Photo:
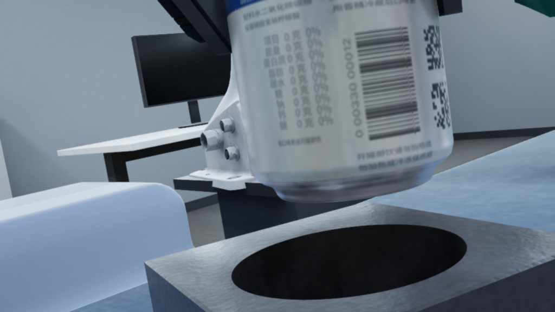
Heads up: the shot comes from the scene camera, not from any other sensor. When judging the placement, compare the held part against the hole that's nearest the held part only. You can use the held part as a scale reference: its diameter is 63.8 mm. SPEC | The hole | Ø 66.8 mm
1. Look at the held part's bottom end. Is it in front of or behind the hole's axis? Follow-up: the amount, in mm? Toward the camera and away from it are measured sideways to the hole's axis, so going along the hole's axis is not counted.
21.0 mm behind

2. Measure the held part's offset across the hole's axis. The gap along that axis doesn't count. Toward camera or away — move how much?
21.0 mm toward the camera.

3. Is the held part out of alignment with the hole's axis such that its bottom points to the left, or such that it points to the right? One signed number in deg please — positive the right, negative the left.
-1

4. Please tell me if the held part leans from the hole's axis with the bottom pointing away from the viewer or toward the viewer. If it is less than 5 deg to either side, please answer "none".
none
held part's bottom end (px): (354, 186)
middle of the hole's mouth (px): (346, 255)
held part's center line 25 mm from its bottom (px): (343, 108)
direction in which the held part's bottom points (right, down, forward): [0.15, 0.98, 0.10]
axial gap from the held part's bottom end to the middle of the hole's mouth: 16.0 mm
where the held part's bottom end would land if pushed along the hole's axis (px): (361, 234)
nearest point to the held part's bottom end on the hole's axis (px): (337, 201)
